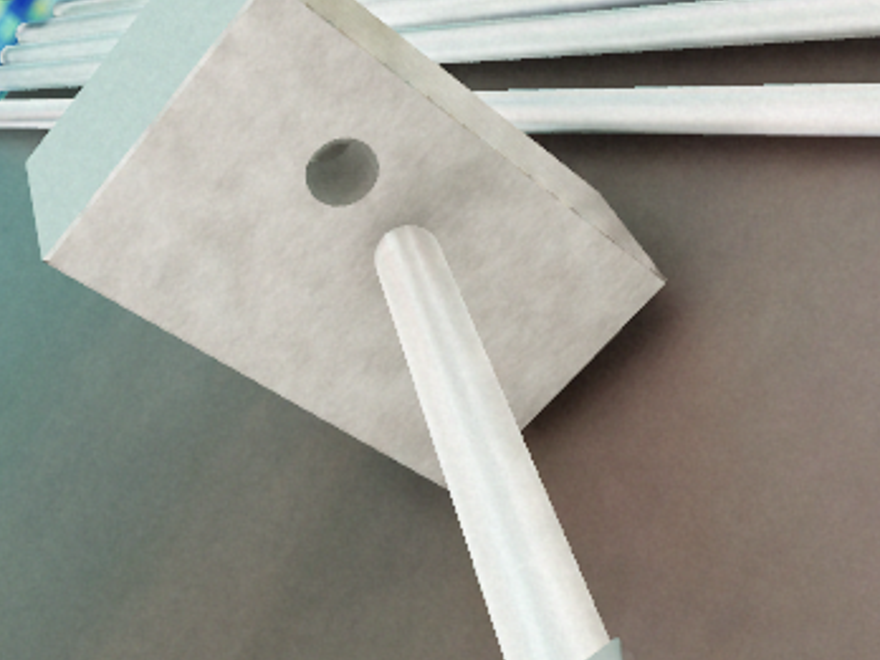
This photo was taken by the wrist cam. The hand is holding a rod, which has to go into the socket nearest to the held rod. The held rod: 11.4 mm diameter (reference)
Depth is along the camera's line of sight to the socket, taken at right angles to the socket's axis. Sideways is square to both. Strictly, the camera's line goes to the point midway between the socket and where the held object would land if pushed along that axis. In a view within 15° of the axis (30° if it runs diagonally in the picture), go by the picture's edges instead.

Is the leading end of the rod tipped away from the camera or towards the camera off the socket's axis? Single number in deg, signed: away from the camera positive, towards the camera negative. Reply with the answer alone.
+9.9

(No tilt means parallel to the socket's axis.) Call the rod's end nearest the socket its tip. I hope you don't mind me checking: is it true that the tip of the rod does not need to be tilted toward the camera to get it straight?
No

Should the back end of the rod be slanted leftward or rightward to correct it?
It should be slanted rightward.

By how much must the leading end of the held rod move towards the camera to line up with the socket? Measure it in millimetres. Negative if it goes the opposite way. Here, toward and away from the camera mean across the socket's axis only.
+13.8

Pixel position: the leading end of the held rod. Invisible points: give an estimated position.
(407, 256)

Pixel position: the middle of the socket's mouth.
(342, 172)

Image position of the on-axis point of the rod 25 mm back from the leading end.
(430, 318)

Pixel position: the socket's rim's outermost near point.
(326, 142)

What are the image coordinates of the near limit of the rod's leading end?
(393, 228)

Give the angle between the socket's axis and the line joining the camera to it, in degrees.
30.6

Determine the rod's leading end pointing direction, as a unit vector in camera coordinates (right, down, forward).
[-0.15, -0.51, 0.85]

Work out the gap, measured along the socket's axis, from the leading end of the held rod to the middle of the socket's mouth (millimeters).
11.4

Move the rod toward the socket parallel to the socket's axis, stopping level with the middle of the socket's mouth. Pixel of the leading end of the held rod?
(390, 224)
